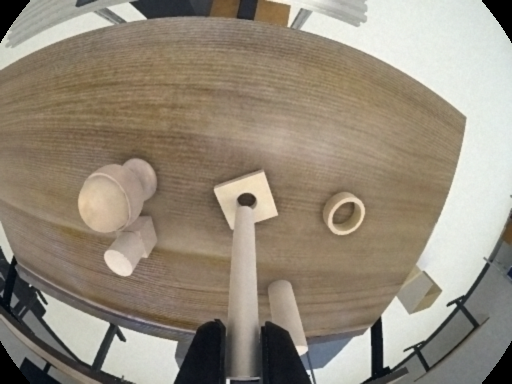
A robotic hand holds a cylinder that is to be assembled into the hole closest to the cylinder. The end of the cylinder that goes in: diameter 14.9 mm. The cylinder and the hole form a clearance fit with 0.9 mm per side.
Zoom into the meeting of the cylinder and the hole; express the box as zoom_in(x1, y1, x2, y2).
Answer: zoom_in(180, 180, 290, 290)
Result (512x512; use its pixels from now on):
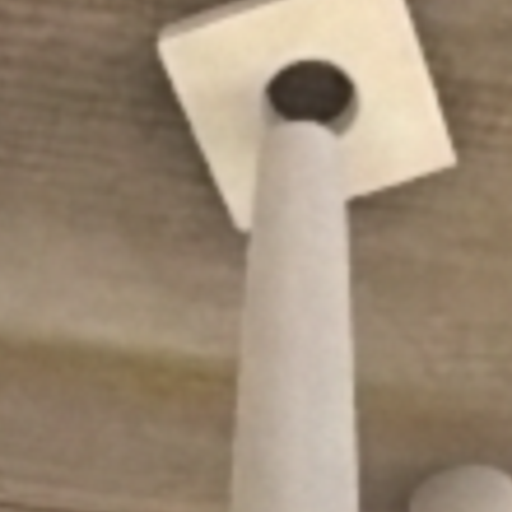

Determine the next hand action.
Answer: Swing the cylinder's tail end 9° to the near side, pivoting on its leading end. Shift the cylinder 2 mm right and 2 mm to the near side. Then guide it straight in.

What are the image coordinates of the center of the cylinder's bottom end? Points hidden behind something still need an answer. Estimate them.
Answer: (300, 156)

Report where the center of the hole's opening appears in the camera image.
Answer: (310, 103)

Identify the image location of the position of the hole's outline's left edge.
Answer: (263, 104)

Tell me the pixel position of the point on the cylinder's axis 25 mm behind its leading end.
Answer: (300, 255)

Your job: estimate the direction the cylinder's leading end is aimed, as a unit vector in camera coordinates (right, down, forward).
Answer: [-0.05, -0.51, 0.86]

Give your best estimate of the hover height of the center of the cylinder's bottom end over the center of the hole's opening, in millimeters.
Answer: 17 mm

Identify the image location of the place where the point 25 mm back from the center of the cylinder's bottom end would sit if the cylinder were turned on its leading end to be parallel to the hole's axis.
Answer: (301, 233)

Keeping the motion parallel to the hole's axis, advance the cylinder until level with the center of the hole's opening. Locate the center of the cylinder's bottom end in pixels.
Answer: (299, 113)

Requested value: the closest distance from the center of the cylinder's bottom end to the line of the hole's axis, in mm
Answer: 3 mm
